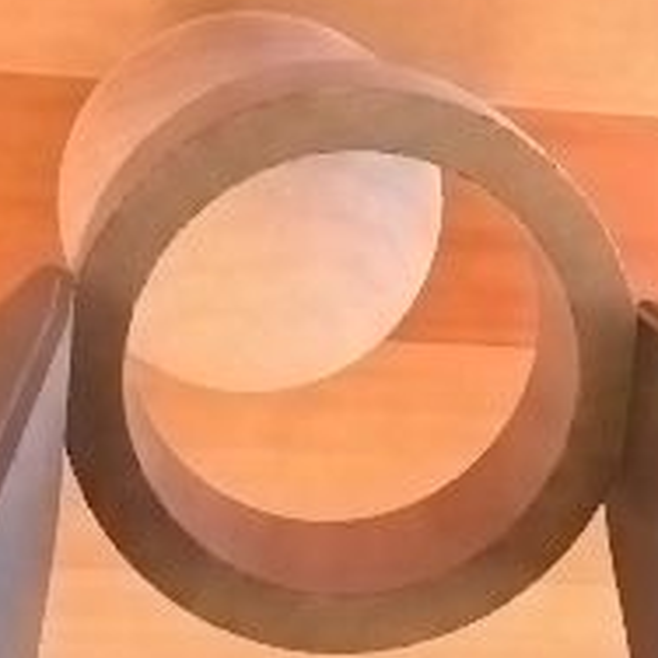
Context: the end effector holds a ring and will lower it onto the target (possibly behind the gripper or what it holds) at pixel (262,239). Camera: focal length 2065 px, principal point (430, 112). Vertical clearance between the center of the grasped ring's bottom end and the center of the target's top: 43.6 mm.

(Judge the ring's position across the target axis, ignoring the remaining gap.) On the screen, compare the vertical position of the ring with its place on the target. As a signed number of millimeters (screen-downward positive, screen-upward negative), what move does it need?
+3 mm
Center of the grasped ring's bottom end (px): (335, 322)
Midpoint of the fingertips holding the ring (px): (332, 325)
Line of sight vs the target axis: 12°
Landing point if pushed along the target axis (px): (291, 212)
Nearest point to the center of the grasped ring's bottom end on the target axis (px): (298, 356)
